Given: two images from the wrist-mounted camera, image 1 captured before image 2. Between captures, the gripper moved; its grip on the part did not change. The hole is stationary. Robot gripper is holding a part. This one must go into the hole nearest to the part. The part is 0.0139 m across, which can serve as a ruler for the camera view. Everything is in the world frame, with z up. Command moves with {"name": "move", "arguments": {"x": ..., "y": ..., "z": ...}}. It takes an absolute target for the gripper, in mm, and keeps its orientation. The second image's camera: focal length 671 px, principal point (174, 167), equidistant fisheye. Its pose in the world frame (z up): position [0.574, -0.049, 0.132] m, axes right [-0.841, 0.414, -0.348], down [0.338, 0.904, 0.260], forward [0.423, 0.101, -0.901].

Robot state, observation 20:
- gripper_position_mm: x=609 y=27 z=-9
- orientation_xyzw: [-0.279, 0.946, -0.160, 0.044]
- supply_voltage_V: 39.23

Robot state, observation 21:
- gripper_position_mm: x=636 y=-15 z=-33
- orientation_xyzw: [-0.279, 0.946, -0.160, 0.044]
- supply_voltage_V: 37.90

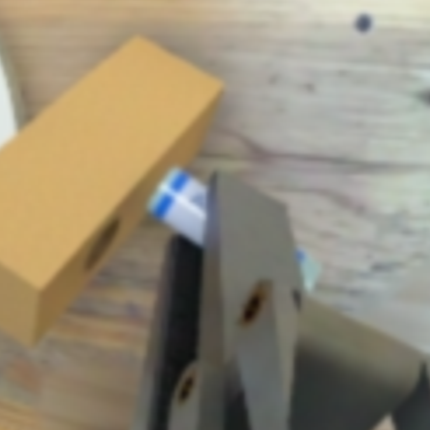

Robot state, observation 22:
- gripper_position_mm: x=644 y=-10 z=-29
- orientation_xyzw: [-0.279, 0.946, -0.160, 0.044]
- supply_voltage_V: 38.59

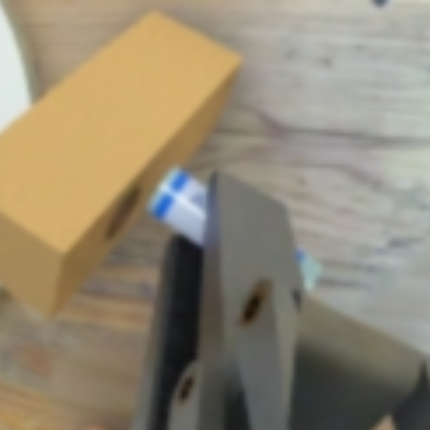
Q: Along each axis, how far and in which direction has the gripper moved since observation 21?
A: x=8 y=5 z=4
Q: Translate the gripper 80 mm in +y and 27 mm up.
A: {"name": "move", "arguments": {"x": 644, "y": 70, "z": -2}}
